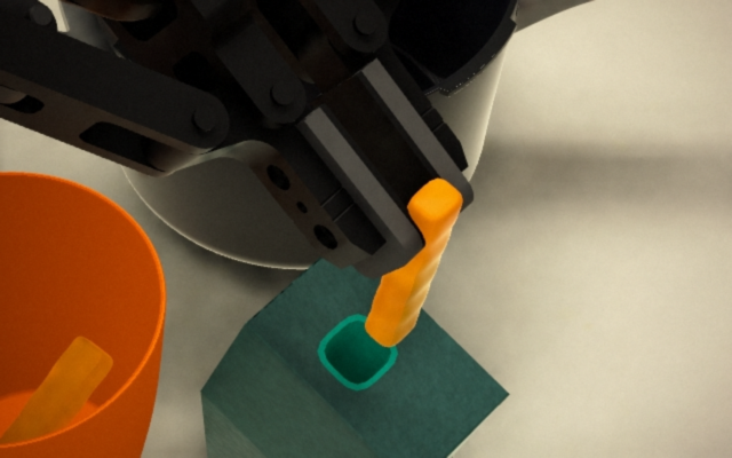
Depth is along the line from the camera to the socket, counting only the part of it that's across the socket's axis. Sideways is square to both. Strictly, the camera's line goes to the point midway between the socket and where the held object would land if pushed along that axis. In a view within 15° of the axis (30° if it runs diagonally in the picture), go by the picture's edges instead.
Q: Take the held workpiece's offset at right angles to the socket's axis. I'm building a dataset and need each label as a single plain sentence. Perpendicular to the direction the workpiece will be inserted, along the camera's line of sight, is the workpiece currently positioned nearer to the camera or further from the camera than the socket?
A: It is positioned nearer to the camera.
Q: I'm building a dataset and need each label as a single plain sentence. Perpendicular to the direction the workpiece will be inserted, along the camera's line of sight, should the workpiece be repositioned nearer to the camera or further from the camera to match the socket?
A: It should be repositioned further from the camera.
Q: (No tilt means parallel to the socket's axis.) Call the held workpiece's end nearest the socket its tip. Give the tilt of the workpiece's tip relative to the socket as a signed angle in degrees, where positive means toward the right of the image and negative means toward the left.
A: +9°
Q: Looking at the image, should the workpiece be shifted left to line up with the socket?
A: Yes
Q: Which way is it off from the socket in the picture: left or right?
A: Right
